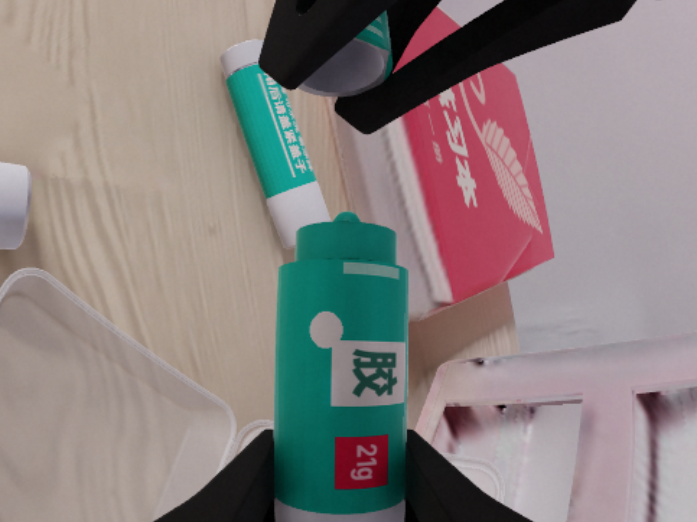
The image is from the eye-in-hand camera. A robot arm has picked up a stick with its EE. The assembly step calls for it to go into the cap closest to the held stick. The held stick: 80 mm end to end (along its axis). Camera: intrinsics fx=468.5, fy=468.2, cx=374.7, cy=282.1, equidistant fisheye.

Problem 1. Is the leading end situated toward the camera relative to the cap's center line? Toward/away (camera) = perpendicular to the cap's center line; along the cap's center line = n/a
yes
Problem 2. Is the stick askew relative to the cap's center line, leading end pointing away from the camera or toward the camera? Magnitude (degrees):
3 degrees toward
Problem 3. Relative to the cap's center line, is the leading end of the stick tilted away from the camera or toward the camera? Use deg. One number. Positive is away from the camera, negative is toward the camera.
-3
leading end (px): (347, 211)
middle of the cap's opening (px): (339, 67)
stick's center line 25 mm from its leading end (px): (344, 339)
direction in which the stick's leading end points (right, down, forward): [0.01, -0.99, 0.15]
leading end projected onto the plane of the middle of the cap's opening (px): (338, 61)
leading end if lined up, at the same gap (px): (347, 215)
